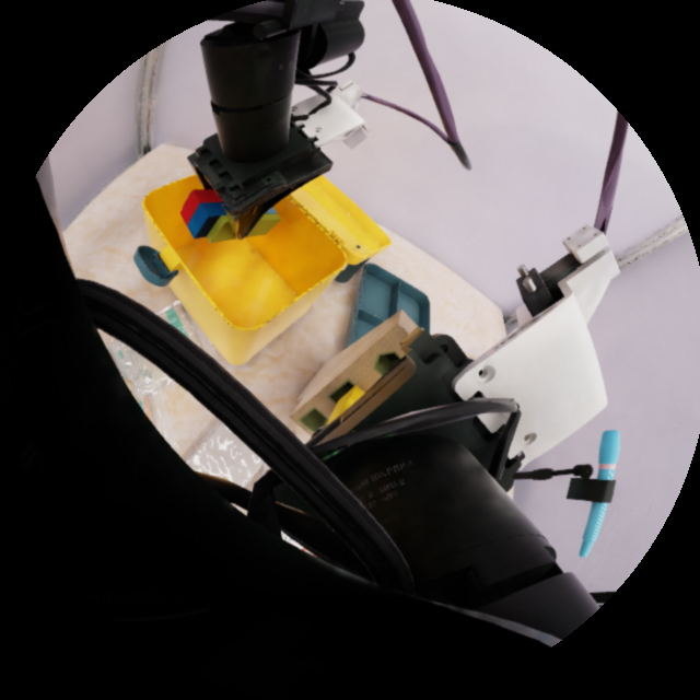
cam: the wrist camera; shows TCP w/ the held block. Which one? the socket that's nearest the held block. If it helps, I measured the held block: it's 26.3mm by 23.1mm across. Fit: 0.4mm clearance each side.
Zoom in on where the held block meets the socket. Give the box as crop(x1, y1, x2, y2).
crop(280, 350, 390, 460)
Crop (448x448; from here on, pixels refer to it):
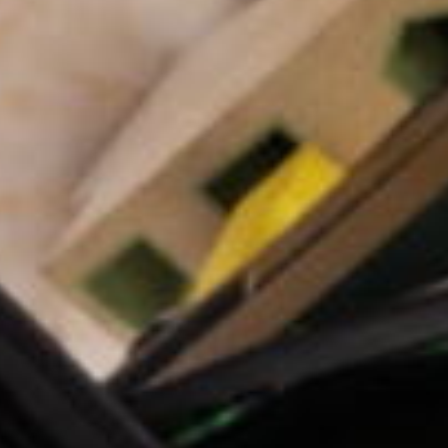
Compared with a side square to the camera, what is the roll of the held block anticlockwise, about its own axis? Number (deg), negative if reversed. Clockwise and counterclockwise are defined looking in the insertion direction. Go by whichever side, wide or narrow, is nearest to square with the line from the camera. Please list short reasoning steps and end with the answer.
Across its leading end, its midline runs from (270, 174) to (349, 239)
Square to the camera, that would run from (261, 187) to (359, 226)
So it's rolled about 23° clockwise
So: -23
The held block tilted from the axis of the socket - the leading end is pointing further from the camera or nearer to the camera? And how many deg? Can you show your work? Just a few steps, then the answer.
If it were straight, the held block would be seen about 39° from end-on
It's seen about 38° from end-on
Its rear end leans 39 - 38 = 1° nearer to the camera, so its leading end points further from the camera
So: Further, 1°
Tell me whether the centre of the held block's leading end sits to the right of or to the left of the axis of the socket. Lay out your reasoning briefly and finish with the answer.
Leading end at (310, 207), socket at (277, 194)
Gap along the axis ≈ 0.5 mm
Pushed straight in, it lands at (310, 206)
Its miss has a component of 35.1 px to the right
Scale that way ≈ 4.55 px/mm
Offset = 35.1 / 4.55 = 7.7 mm
So: Right
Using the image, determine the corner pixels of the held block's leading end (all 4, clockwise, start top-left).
(234, 206), (308, 139), (388, 207), (311, 268)
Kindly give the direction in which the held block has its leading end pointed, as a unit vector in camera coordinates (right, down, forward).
[0.25, -0.40, 0.88]
